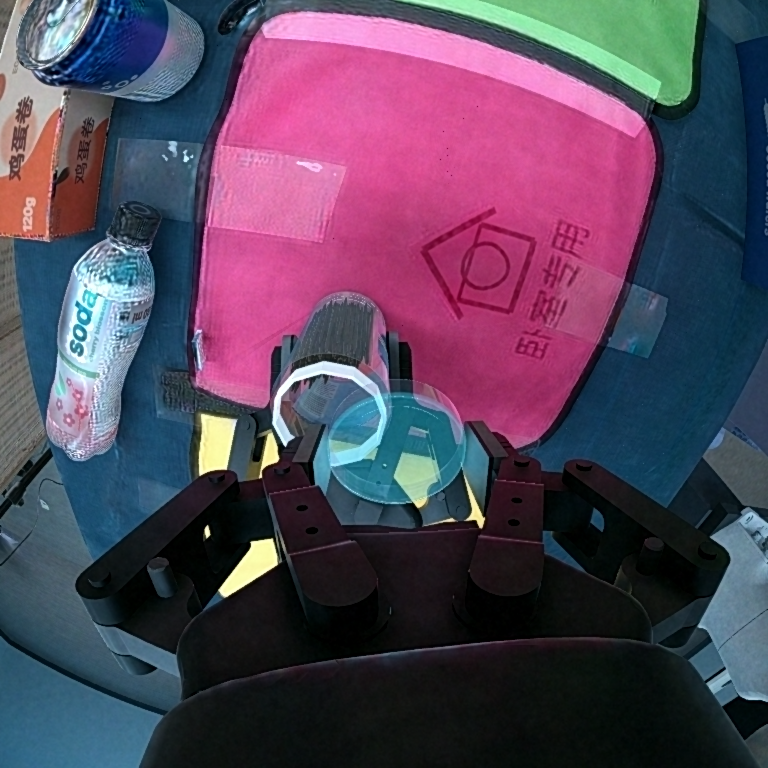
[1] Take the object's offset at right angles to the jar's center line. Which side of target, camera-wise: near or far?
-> Far.
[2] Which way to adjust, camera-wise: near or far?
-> Near.
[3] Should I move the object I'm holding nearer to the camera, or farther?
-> I should move it nearer.
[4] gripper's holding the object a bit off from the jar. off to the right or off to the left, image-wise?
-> to the right
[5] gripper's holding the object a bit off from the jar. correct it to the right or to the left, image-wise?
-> to the left
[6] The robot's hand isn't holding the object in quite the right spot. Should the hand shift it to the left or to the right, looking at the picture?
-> It should shift it to the left.
